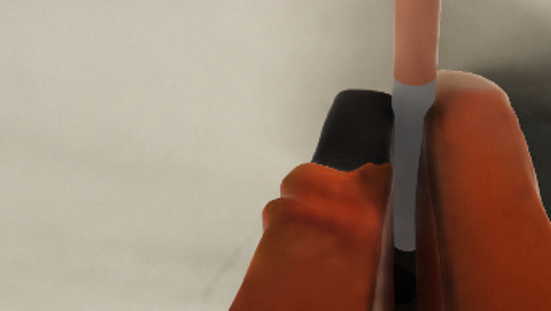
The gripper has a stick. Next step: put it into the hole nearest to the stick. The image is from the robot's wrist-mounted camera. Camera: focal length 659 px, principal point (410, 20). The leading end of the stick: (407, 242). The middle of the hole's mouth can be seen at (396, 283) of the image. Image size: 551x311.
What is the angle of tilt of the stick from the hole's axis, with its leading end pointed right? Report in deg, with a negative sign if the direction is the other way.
11
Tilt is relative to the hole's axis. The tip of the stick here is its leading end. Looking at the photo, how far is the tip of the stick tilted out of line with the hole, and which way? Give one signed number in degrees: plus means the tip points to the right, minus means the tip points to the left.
11°
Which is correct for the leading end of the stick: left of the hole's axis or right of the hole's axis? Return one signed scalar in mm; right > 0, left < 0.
-0.4
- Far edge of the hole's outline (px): (402, 266)
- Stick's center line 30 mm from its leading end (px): (416, 34)
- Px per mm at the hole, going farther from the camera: 6.5
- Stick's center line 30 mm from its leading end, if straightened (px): (476, 42)
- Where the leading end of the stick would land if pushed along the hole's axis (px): (393, 283)
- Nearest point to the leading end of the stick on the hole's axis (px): (411, 242)
